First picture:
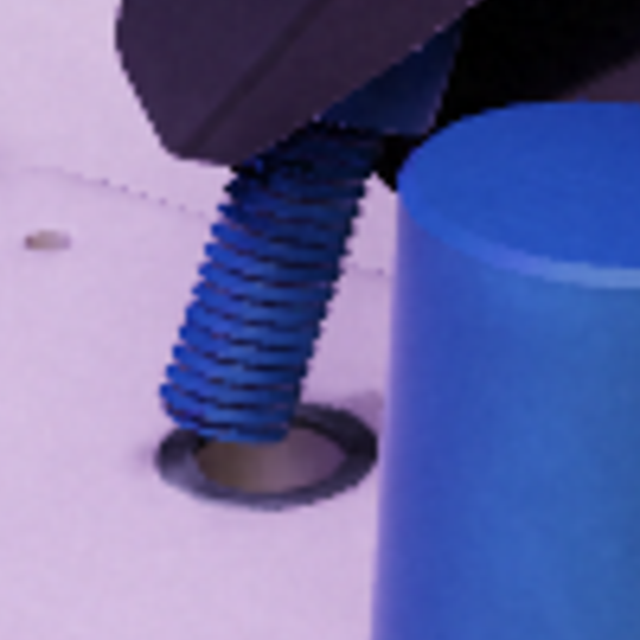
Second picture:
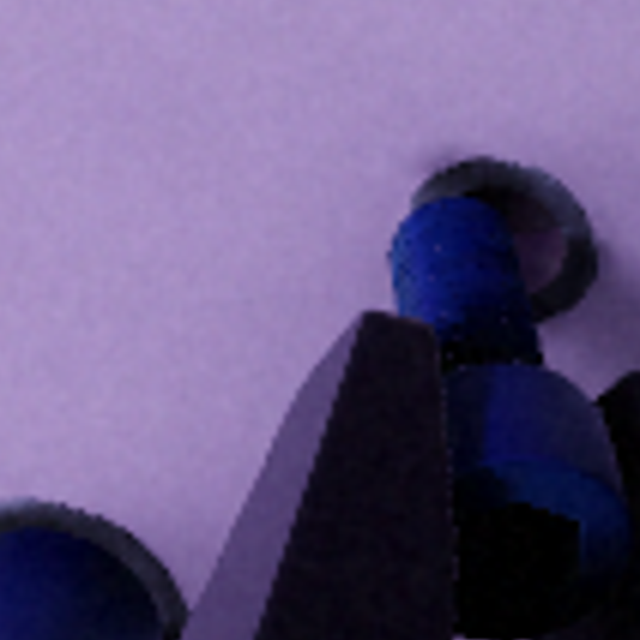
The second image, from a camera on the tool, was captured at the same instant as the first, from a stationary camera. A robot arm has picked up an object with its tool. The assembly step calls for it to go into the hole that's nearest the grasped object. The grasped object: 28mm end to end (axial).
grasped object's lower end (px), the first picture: x=222, y=417
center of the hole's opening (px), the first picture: x=270, y=452
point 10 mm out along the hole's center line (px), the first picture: x=276, y=308
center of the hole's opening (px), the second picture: x=498, y=245
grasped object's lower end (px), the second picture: x=450, y=244
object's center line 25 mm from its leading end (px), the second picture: x=504, y=511
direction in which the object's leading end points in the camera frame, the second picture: [-0.15, -0.46, 0.88]
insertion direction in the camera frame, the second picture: [0.15, -0.36, 0.92]
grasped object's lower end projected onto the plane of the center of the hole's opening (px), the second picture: x=459, y=221
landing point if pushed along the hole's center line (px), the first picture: x=220, y=465
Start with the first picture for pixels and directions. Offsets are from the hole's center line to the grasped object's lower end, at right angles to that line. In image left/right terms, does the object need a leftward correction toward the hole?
No
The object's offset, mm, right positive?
-2.8 mm
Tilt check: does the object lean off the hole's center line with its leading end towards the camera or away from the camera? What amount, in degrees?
towards, 11°
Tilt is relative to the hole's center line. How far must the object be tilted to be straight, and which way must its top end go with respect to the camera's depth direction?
11 degrees, top end toward the camera
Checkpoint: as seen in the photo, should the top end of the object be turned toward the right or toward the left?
left
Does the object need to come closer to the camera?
No.
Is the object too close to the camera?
Yes.
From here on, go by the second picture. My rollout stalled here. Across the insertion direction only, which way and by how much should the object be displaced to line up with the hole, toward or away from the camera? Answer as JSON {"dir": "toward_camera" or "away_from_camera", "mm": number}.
{"dir": "away_from_camera", "mm": 0.7}
